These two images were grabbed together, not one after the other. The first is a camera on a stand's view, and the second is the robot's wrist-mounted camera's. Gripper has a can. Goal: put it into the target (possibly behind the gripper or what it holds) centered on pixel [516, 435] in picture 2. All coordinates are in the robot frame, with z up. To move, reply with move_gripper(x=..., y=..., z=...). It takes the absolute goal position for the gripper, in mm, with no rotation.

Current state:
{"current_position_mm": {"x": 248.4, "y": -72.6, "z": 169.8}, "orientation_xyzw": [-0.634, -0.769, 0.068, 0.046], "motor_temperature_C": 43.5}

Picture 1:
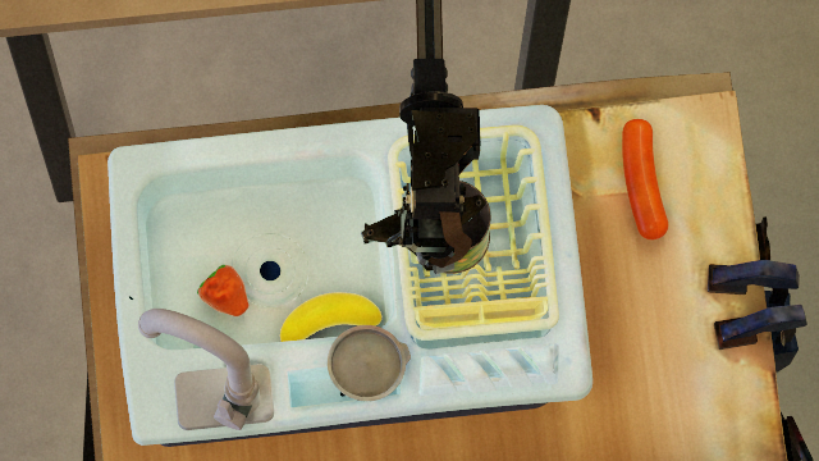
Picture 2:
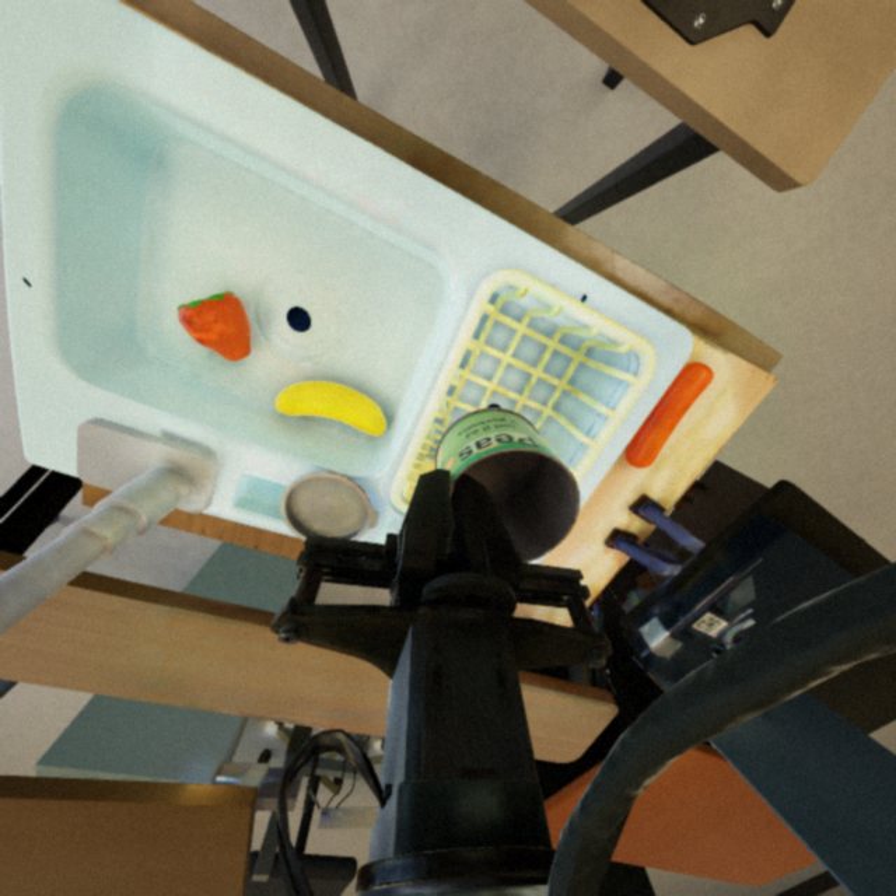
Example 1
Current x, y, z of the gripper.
{"x": 248.4, "y": -72.6, "z": 169.8}
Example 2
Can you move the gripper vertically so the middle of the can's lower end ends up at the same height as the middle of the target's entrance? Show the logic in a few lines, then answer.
Now at {"x": 248.4, "y": -72.6, "z": 169.8}
Move by {"x": 0.0, "y": 0.0, "z": -32.8}
x: 248.4 + 0.0 = 248.4
y: -72.6 + 0.0 = -72.6
z: 169.8 - 32.8 = 137.0
So: move_gripper(x=248.4, y=-72.6, z=137.0)
